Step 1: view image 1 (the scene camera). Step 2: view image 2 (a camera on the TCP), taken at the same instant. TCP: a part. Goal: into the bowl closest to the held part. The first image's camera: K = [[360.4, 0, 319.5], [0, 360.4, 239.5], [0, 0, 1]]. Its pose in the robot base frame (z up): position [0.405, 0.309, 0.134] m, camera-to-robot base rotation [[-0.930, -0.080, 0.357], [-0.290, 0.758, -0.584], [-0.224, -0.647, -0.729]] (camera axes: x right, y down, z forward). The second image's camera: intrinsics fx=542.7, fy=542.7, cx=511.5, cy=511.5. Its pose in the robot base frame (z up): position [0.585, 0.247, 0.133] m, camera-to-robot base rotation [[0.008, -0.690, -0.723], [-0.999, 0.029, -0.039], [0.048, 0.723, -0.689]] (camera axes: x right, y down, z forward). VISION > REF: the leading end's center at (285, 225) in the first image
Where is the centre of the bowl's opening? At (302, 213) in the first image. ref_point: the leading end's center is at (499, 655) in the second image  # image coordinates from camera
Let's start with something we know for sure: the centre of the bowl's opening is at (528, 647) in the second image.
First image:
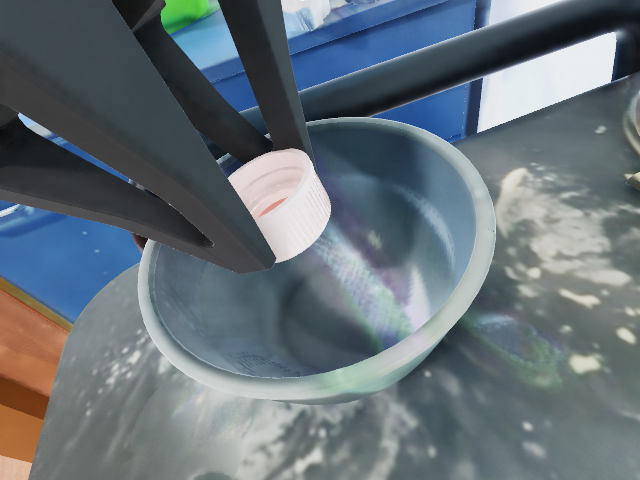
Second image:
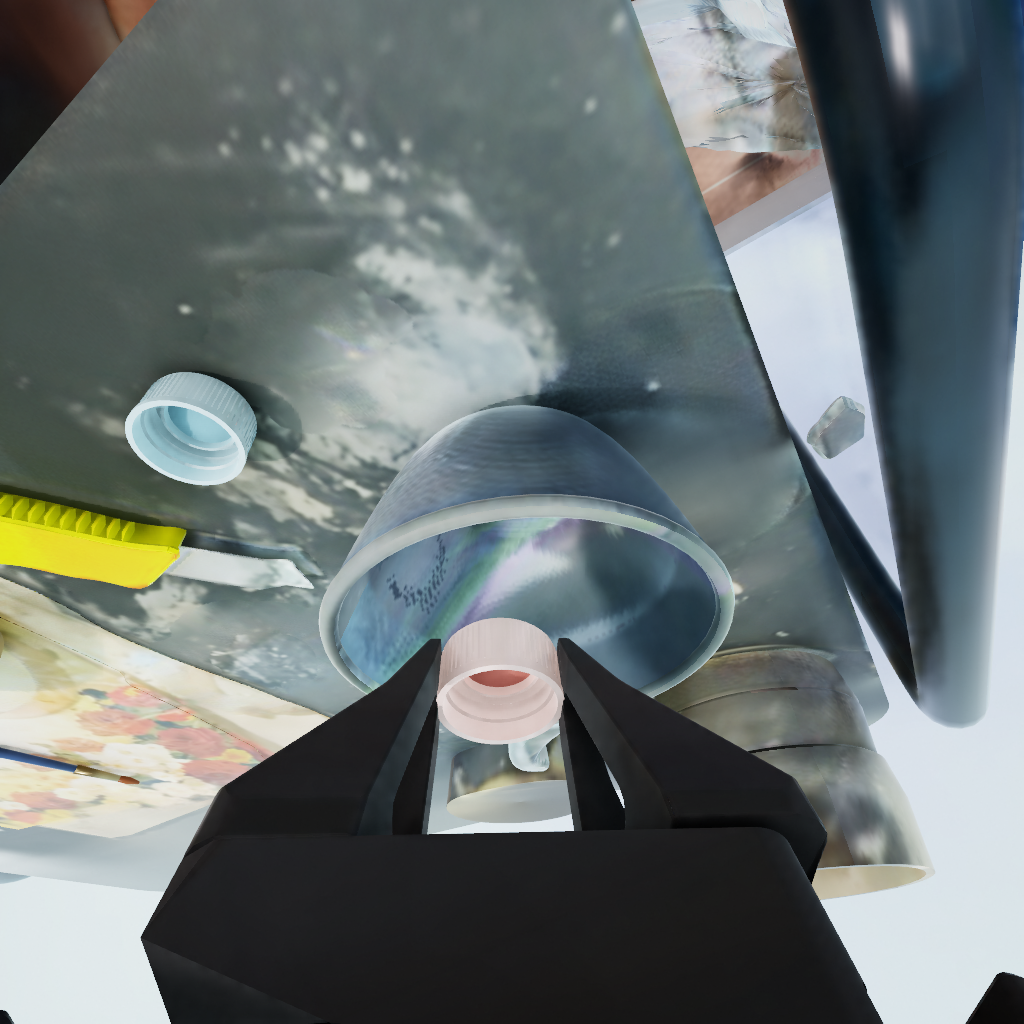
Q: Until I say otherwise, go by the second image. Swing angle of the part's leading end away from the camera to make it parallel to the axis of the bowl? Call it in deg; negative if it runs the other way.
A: -11
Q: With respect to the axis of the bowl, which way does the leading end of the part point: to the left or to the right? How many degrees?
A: 0°
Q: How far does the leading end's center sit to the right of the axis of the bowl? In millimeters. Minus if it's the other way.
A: -8.1
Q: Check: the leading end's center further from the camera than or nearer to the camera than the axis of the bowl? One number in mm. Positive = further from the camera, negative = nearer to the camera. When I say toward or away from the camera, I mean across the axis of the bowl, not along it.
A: -2.0
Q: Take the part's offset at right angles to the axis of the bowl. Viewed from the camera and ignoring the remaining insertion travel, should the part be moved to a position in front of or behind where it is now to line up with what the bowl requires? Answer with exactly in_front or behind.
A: behind
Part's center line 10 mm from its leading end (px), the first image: (268, 201)
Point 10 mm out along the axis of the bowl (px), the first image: (293, 189)
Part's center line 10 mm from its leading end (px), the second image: (499, 686)
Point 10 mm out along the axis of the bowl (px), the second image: (531, 681)
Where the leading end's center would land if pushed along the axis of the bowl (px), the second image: (498, 645)
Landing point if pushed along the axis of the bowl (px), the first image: (288, 232)
